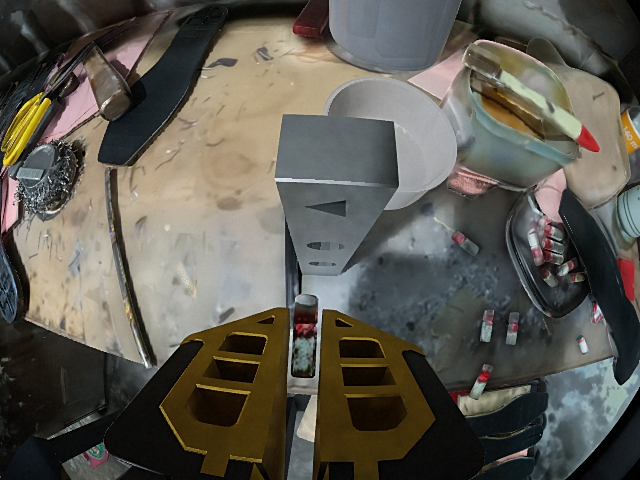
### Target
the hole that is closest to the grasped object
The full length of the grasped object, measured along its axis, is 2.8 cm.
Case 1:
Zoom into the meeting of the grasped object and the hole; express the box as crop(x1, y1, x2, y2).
crop(210, 160, 430, 380)
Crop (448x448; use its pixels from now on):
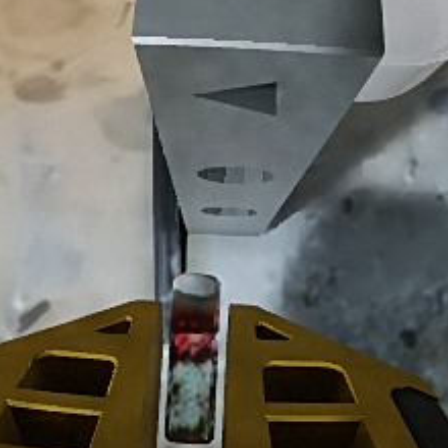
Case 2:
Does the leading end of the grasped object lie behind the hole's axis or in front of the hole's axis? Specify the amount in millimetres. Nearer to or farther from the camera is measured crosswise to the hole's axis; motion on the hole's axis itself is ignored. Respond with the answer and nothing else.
In front, 2.3 mm
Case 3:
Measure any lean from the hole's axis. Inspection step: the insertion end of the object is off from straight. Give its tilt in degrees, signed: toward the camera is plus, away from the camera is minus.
-10°
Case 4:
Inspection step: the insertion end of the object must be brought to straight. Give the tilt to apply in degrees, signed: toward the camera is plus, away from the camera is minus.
10°
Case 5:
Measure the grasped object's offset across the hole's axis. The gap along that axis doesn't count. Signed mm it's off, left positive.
5.9 mm
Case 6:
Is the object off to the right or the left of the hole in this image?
The left
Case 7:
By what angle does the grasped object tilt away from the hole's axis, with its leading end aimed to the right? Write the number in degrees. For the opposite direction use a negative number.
0
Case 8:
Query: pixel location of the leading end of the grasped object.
(197, 277)
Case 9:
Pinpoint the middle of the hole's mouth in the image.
(235, 176)
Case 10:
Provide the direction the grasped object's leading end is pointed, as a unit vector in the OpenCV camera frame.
[0.04, -0.91, 0.41]
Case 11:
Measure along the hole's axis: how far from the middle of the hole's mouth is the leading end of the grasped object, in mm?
18.8 mm
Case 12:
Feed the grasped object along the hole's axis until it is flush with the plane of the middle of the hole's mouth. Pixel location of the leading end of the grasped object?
(203, 171)
